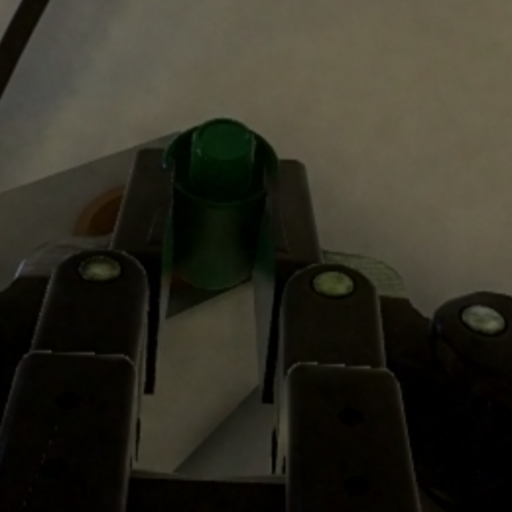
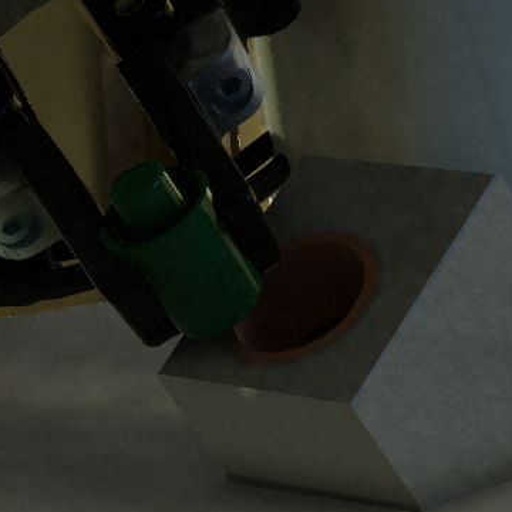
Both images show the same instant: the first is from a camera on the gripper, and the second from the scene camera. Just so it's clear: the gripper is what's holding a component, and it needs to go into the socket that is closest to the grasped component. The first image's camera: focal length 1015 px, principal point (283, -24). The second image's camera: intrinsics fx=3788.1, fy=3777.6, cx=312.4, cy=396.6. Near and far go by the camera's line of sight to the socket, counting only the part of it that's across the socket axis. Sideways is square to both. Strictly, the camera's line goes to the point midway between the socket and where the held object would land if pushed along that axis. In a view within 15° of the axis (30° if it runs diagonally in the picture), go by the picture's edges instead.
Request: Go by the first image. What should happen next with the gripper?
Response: Tilt the component's back end 4° further from the camera, pivoting on its leading end. Shift the component 10.9 mm to the left and 6.4 mm further from the camera. Then push it straight in.
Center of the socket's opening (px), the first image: (151, 234)
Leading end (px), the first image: (212, 252)
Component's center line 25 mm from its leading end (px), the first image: (223, 149)
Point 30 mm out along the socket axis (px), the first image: (159, 102)
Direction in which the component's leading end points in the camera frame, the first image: [-0.10, 0.81, 0.57]
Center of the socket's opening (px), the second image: (298, 296)
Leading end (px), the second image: (219, 303)
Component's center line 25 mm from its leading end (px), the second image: (143, 192)
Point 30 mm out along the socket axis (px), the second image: (212, 169)
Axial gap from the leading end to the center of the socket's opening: 3.0 mm
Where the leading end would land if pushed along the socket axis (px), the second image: (228, 315)
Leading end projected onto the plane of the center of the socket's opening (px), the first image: (211, 264)

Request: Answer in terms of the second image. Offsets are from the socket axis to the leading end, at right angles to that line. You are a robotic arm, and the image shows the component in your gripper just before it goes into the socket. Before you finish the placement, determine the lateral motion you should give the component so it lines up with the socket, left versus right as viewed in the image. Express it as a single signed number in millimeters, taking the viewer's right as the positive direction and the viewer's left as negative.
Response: +11.0 mm
